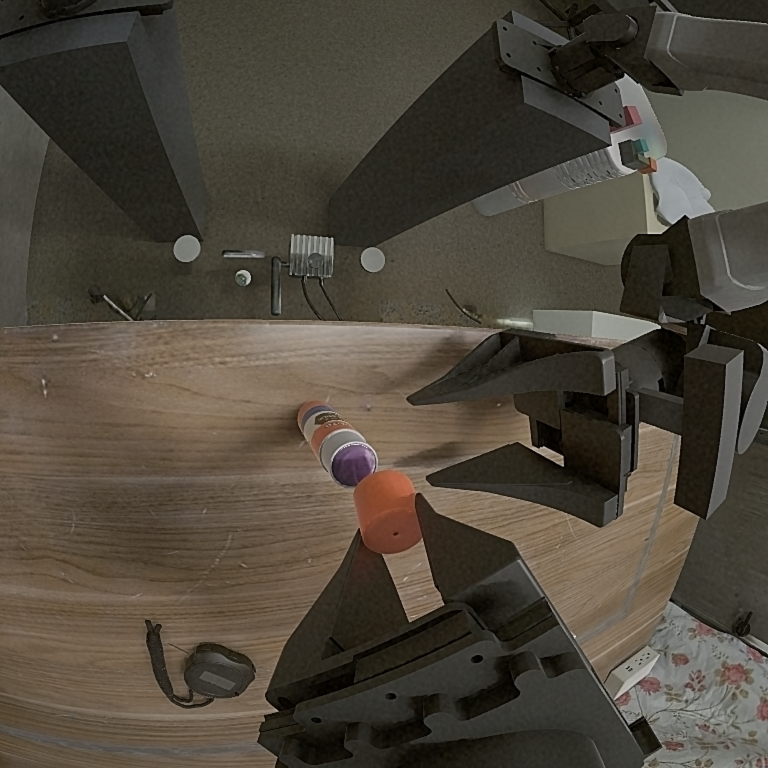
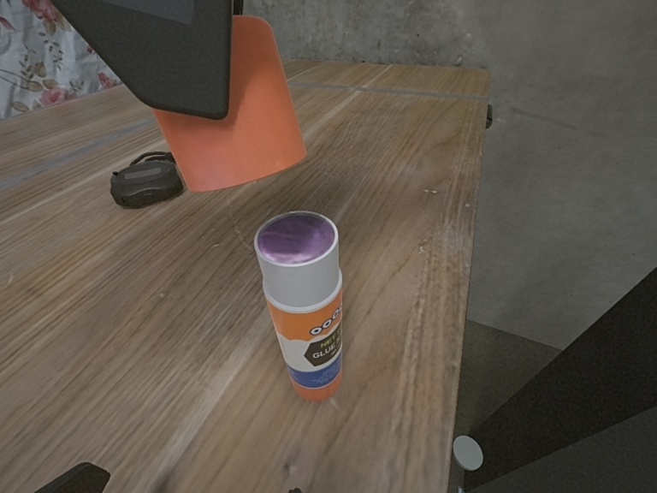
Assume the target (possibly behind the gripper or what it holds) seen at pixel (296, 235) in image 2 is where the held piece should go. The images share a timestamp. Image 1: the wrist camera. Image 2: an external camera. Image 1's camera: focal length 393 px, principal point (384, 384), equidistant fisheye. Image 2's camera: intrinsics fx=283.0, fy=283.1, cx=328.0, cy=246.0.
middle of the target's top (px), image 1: (354, 465)
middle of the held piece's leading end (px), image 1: (383, 494)
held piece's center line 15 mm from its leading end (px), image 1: (390, 517)
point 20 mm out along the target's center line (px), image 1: (367, 481)
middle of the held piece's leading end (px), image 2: (249, 169)
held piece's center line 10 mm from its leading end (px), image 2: (232, 122)
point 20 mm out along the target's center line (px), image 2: (287, 173)
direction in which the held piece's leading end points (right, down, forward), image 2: [0.23, 0.85, 0.47]
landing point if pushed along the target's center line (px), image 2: (267, 244)
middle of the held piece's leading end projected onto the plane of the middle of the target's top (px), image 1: (366, 475)
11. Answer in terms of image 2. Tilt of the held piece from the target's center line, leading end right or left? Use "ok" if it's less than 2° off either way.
right
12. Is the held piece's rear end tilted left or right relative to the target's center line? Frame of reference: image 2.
left
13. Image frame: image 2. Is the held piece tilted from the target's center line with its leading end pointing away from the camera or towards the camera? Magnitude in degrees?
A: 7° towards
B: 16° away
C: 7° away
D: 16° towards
D
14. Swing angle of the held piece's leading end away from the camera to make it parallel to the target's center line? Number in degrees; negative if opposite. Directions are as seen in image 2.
16
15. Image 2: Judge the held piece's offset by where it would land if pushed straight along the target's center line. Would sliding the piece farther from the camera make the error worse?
No
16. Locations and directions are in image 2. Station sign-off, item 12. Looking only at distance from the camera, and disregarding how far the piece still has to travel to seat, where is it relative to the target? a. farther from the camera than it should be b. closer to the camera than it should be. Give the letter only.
b
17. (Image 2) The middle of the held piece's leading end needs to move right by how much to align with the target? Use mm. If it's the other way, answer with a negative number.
8
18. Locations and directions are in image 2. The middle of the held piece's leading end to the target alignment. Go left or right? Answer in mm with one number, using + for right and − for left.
8
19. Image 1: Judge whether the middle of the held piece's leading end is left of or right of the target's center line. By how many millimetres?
6 mm right
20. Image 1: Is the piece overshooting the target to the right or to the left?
right
